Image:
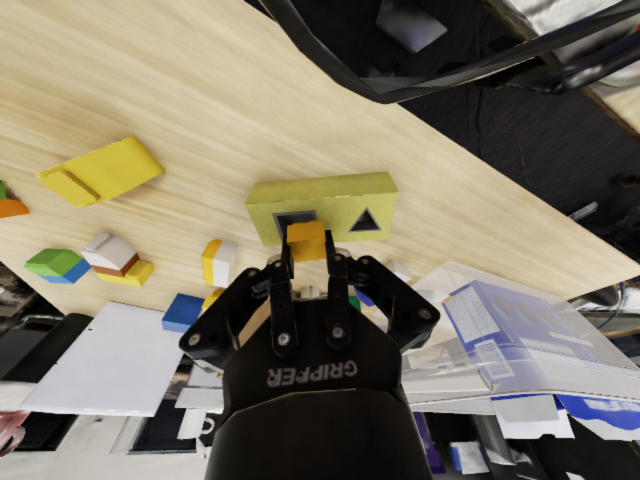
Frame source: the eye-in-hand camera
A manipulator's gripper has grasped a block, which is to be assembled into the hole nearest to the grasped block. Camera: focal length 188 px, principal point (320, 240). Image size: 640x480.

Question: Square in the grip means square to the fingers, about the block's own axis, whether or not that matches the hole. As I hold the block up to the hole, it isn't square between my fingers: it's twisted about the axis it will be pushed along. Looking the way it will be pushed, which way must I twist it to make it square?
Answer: Clockwise
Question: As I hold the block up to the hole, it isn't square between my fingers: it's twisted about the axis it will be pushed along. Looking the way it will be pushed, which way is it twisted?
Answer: Counterclockwise
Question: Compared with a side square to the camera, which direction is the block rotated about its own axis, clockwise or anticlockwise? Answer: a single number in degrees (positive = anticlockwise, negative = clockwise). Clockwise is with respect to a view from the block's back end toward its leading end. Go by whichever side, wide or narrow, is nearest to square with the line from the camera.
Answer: 7
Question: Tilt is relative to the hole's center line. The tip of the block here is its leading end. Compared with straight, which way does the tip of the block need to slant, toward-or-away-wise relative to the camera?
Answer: Away from the camera
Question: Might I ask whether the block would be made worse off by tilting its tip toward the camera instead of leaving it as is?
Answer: Yes
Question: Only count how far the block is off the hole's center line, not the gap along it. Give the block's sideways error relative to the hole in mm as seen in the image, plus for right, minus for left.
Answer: +10.0 mm
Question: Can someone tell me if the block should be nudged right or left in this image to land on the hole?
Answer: It should be nudged left.
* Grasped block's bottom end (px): (307, 230)
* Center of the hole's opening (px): (297, 228)
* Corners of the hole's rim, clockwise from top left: (276, 215), (312, 213), (316, 239), (284, 240)
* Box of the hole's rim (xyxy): [276, 213, 316, 240]
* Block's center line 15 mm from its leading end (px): (308, 243)
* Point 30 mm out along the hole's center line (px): (294, 251)
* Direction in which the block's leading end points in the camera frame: [-0.09, -0.78, 0.62]
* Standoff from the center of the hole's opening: 2.9 mm
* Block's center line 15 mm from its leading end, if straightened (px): (306, 242)
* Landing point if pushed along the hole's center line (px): (307, 228)
